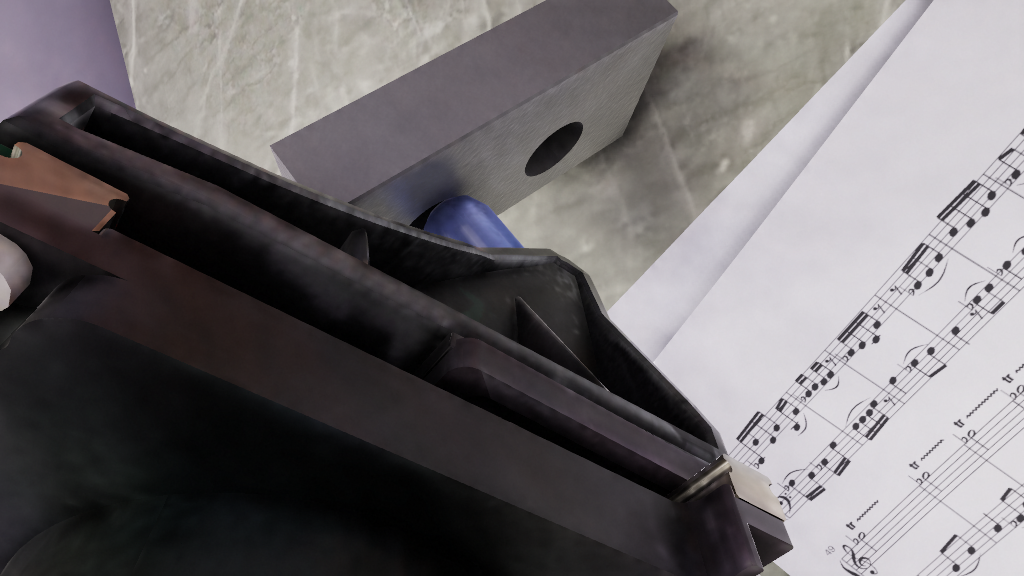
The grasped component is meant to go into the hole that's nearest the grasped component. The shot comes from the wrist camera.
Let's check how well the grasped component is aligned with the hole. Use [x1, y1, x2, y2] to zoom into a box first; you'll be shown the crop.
[340, 140, 500, 300]
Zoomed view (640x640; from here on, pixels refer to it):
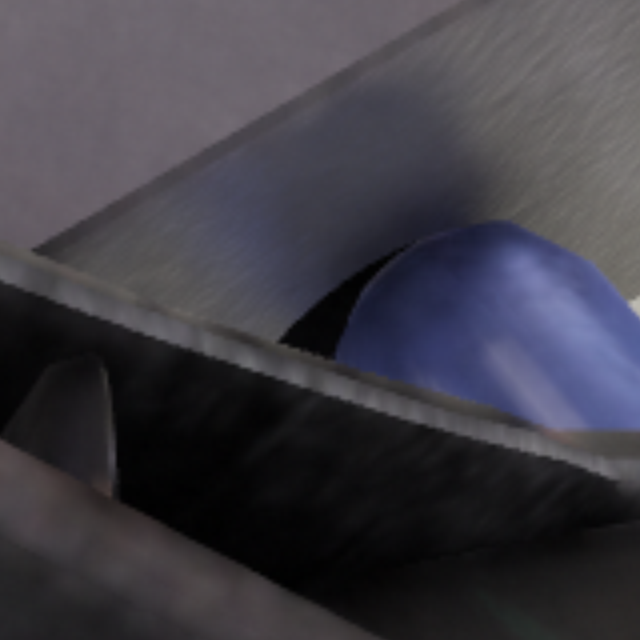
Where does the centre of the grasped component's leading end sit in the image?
(413, 285)
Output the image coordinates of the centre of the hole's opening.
(369, 342)
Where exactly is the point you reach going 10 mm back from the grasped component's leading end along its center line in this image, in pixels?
(499, 389)
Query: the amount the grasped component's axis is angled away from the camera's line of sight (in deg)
65.0
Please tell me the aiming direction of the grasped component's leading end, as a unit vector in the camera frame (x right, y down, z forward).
[-0.62, -0.74, 0.28]
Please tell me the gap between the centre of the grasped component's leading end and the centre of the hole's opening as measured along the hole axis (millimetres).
0.6
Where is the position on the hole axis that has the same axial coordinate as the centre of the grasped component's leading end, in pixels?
(373, 348)
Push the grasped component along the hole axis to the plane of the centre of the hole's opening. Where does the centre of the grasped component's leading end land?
(408, 278)
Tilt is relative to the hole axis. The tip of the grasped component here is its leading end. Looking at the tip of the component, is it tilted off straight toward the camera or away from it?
Away
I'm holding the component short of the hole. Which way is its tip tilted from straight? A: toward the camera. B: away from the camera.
B
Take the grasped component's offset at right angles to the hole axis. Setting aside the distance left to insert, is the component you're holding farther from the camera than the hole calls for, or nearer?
Nearer
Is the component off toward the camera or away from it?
toward
